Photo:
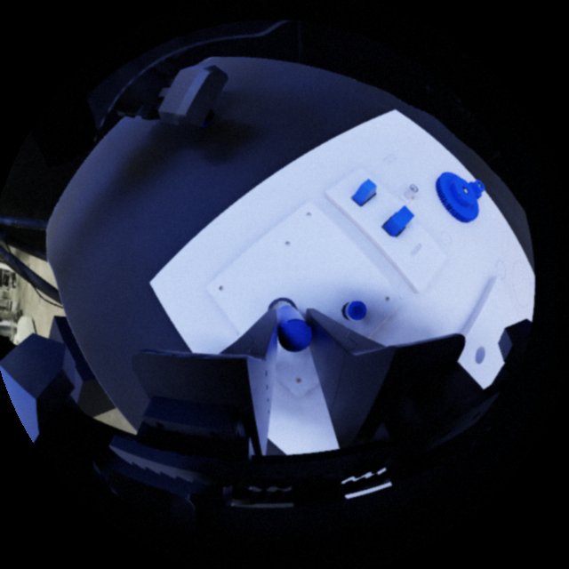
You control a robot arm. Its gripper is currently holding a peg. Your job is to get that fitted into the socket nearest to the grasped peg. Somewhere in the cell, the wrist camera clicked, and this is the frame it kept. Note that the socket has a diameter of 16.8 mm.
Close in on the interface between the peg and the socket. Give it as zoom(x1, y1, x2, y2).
zoom(230, 260, 330, 360)
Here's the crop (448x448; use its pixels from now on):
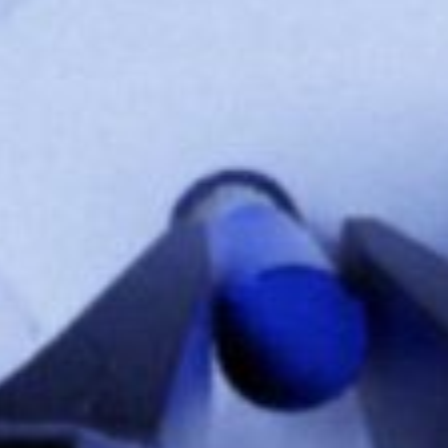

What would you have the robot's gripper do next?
Tilt the peg's back end 7.3° left and 10.4° up in the image, pivoting on its leading end. Move the peg 3.6 mm left and 2.6 mm up in the image. Then slide it straight in.
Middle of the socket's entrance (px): (234, 238)
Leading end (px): (256, 254)
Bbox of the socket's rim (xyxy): [181, 185, 287, 290]
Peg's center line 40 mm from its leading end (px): (282, 317)
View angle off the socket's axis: 4.6°
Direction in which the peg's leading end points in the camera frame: [-0.06, -0.02, 1.00]
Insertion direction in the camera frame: [0.07, 0.16, 0.99]

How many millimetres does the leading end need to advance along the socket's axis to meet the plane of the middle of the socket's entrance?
Hard to tell from nearly end-on: about 0 to 11 mm. A look from the side would settle it.
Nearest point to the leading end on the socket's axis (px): (232, 237)
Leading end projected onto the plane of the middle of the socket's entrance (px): (257, 254)
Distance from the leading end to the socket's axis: 4.5 mm
